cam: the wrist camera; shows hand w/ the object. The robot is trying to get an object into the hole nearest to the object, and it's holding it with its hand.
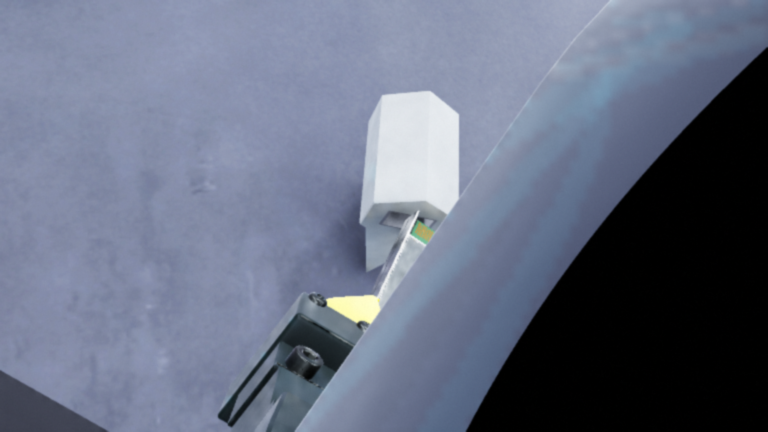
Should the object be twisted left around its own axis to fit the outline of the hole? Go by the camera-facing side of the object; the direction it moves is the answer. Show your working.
Across its leading end, its midline runs from [412, 213] to [447, 236]
Matched to the hole, that would run from [410, 214] to [448, 235]
So it's rolled about 7° right
Final answer: yes
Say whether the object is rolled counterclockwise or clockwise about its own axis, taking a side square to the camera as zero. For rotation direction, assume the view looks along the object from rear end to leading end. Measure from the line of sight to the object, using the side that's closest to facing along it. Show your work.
Across its leading end, its midline runs from [412, 213] to [447, 236]
Square to the camera, that would run from [409, 216] to [449, 233]
So it's rolled about 17° clockwise
Final answer: clockwise
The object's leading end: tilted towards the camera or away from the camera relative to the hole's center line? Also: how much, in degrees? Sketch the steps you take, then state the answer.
Leading end at [429, 224]
10 mm back along its center line: [418, 249]
If it were straight, that would be at [428, 254]
The difference has a component of 2.1 px towards the camera
At about 1.31 px/mm, that's 2.1 / 1.31 = 1.6 mm
Its rear end leans asin(1.6 / 10) = 9° that way, so its leading end points away from the camera
Final answer: 9° away
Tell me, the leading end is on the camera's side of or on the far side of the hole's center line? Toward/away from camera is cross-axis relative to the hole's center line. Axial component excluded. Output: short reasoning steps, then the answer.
Leading end at [429, 224], hole at [407, 222]
Gap along the axis ≈ 3.3 mm
Pushed straight in, it lands at [430, 215]
Its miss has a component of 7.8 px towards the camera
Scale that way ≈ 1.4 px/mm
Offset = 7.8 / 1.4 = 5.6 mm
Final answer: camera's side
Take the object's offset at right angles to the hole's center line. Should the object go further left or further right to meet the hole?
left
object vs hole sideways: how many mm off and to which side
7.0 mm, right
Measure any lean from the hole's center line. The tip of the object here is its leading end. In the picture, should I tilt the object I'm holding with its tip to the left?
Yes
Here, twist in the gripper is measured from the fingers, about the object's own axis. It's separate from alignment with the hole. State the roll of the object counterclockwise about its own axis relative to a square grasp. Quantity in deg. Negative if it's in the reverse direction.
-2
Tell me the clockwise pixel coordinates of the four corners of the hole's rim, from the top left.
[391, 211], [434, 220], [423, 232], [381, 224]
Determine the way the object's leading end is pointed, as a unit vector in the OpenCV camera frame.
[0.38, -0.75, 0.55]
